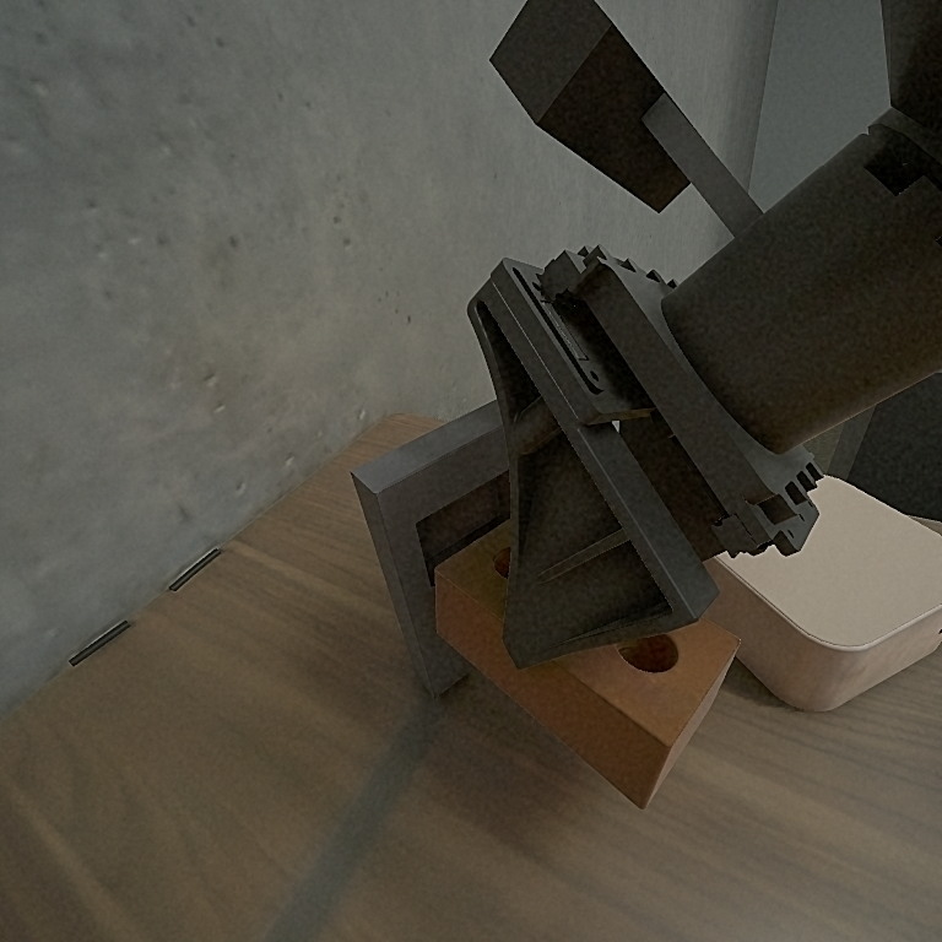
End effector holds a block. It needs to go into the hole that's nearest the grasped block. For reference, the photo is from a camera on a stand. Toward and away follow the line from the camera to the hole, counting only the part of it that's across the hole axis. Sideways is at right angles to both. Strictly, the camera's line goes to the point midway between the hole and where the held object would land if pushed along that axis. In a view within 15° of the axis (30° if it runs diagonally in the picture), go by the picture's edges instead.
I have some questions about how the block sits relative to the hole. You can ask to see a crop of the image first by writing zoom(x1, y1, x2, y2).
zoom(290, 350, 720, 780)
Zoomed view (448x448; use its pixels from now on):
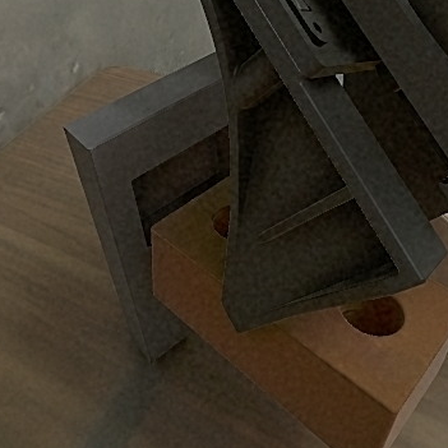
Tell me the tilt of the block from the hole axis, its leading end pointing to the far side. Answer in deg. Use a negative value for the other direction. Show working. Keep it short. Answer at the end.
If it were straight, the block would be seen about 54° from end-on
It's seen about 61° from end-on
Its back end leans 61 - 54 = 7° to the far side, so its leading end points to the near side
Answer: -7
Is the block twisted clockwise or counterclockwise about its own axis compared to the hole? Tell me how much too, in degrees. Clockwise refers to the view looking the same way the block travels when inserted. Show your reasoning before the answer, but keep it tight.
Across its leading end, its midline runs from (150, 262) to (236, 201)
Matched to the hole, that would run from (151, 268) to (236, 195)
So it's rolled about 8° clockwise
Answer: clockwise, 8 deg
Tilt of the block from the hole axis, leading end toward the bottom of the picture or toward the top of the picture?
down
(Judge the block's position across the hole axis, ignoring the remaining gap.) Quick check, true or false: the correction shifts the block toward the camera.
True
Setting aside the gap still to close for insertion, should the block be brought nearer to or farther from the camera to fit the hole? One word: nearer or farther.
nearer
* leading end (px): (196, 229)
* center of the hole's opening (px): (191, 184)
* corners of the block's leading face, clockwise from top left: (149, 226), (239, 168), (233, 231), (151, 294)
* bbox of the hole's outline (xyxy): [130, 120, 240, 247]
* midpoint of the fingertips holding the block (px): (274, 283)
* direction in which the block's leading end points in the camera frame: [-0.71, -0.39, 0.59]
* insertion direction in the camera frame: [-0.61, -0.41, 0.68]
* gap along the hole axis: 10.0 mm
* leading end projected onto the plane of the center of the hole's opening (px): (182, 217)
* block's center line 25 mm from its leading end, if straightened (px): (234, 263)
